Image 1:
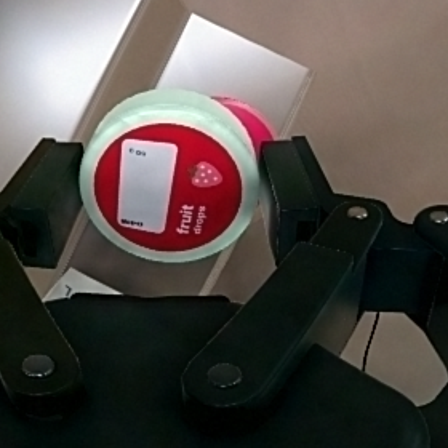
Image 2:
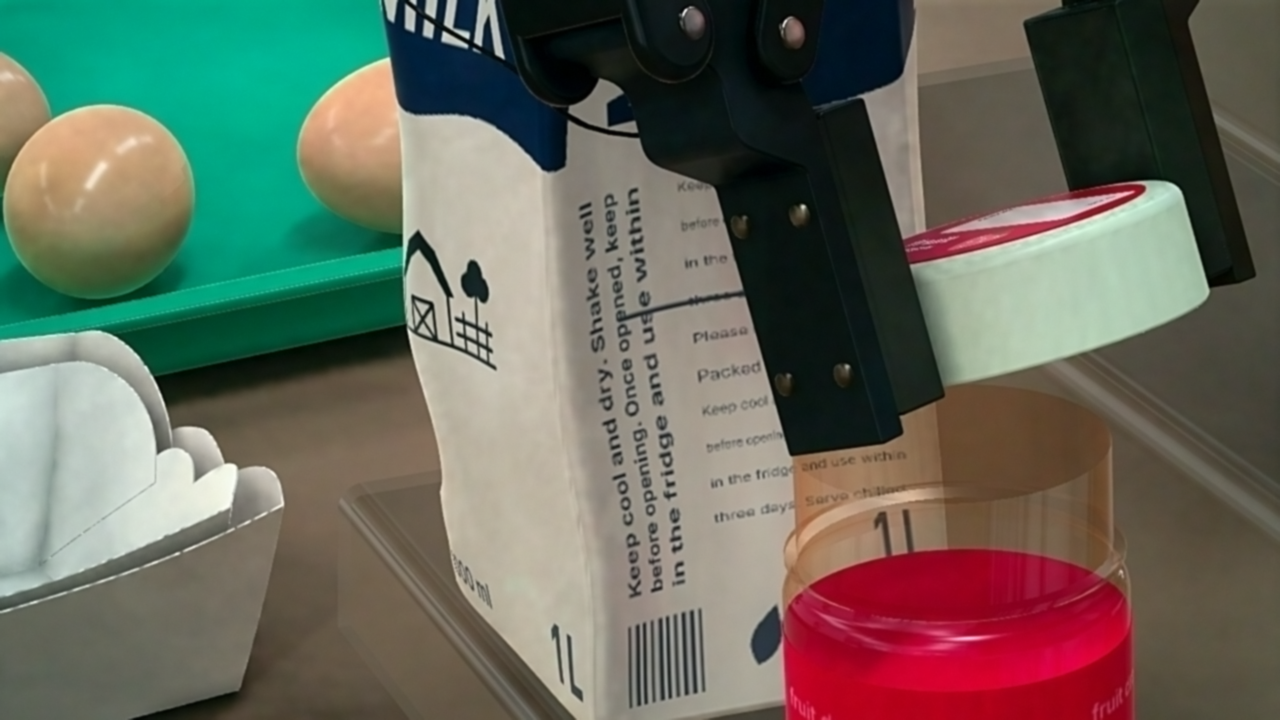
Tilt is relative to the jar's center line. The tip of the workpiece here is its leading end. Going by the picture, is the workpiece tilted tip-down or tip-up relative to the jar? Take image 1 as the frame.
tip-up
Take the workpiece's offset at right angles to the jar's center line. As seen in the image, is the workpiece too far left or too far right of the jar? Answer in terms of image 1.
Too far left
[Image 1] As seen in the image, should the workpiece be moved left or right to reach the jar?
Right
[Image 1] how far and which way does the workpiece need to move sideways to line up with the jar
16.5 mm right
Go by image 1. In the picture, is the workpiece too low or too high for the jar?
It's too high in the picture.
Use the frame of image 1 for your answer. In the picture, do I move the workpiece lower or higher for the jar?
Move it lower in the picture.
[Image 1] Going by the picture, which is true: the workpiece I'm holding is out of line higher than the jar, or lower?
higher
